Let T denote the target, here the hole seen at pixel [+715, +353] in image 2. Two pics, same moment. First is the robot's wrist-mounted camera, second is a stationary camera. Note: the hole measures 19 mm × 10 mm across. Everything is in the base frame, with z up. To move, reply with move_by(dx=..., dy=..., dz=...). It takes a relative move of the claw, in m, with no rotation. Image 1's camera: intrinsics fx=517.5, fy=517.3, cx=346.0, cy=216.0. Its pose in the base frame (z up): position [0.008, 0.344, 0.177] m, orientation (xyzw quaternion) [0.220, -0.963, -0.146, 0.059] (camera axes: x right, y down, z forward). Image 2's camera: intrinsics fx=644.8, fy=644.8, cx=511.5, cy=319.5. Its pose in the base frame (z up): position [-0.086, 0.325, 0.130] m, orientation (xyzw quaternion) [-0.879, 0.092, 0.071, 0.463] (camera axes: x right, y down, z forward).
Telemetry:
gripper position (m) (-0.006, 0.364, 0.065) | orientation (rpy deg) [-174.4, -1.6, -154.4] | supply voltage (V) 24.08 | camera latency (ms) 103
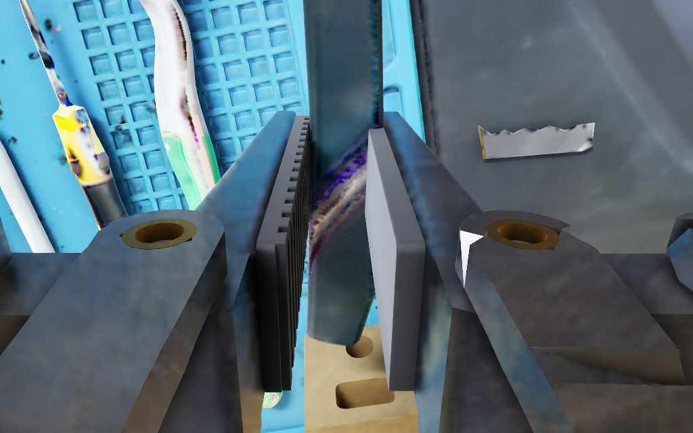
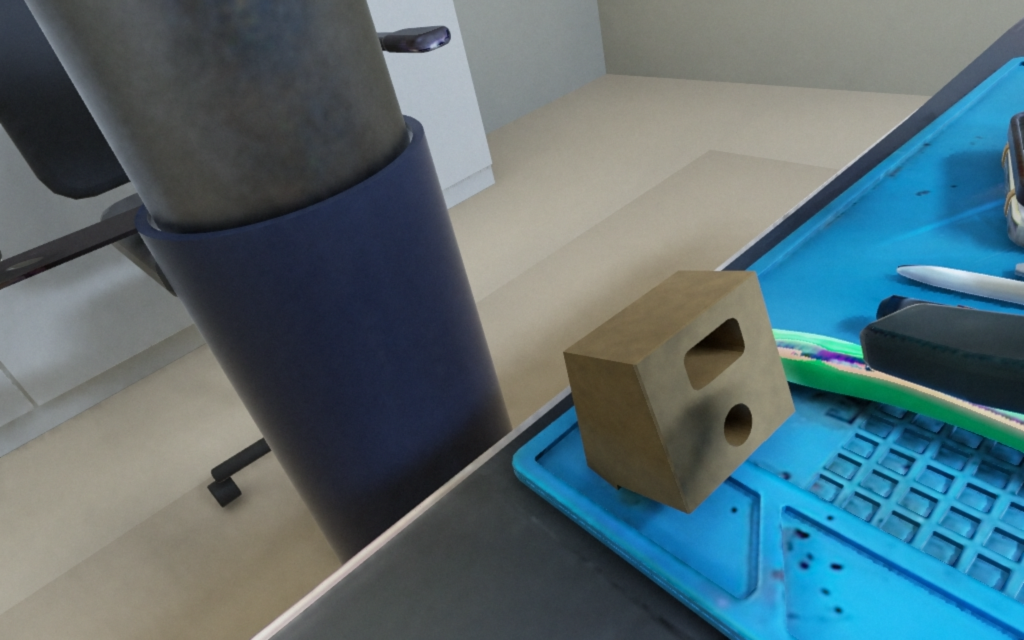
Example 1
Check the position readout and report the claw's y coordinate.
0.364 m

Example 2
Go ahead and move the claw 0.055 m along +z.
move_by(dx=0.000, dy=0.000, dz=0.055)

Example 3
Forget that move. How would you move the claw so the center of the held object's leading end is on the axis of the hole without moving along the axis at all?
move_by(dx=-0.003, dy=-0.004, dz=-0.005)
